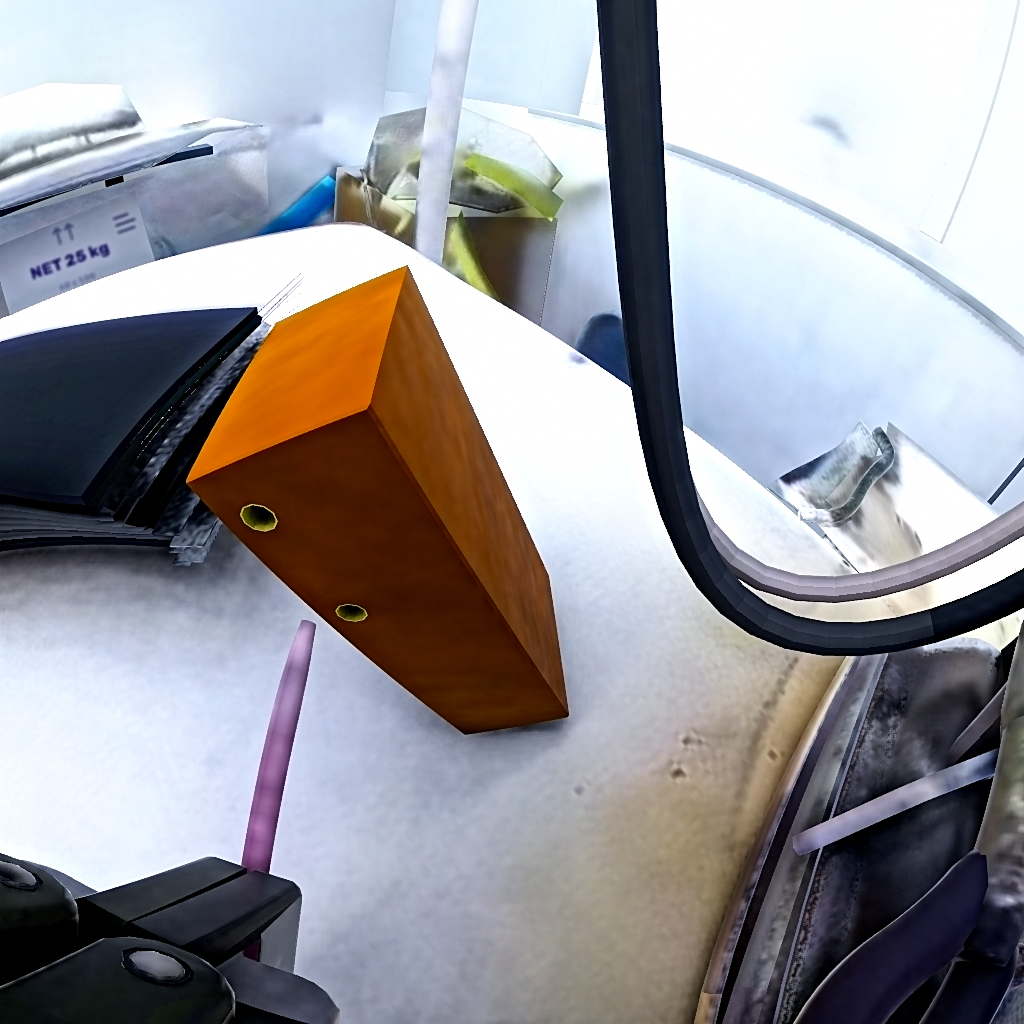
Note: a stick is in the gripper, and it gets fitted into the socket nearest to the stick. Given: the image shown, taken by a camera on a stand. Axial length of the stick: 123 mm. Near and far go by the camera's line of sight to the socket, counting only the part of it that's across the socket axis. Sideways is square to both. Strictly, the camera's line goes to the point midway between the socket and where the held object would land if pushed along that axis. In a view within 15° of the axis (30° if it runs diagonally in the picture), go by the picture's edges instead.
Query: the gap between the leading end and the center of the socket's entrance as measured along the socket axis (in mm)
4 mm

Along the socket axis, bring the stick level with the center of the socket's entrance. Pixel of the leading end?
(311, 604)

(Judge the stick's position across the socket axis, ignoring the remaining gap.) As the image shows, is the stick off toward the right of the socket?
No

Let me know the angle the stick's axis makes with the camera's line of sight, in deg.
74°

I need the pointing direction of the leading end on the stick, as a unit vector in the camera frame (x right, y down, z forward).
[0.11, -0.83, 0.54]

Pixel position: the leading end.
(308, 622)

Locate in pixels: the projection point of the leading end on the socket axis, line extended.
(349, 631)

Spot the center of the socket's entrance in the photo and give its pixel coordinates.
(351, 613)

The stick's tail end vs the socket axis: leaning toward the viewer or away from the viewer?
Away

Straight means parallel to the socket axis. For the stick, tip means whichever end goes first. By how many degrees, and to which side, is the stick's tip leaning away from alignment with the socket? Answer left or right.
6 degrees, right

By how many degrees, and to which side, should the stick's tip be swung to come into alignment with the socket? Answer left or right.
6 degrees, left

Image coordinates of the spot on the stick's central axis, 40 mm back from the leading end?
(255, 863)
